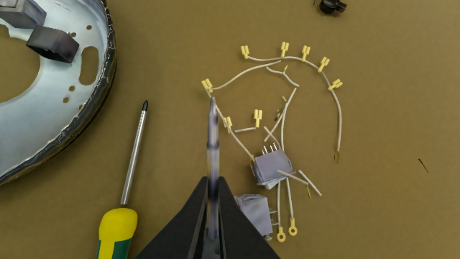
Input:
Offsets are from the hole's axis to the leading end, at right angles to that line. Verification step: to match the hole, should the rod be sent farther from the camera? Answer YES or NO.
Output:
NO
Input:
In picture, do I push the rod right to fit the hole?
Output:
Yes
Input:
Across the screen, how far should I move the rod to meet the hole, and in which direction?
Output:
4.0 mm to the right
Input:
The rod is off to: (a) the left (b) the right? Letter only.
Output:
a
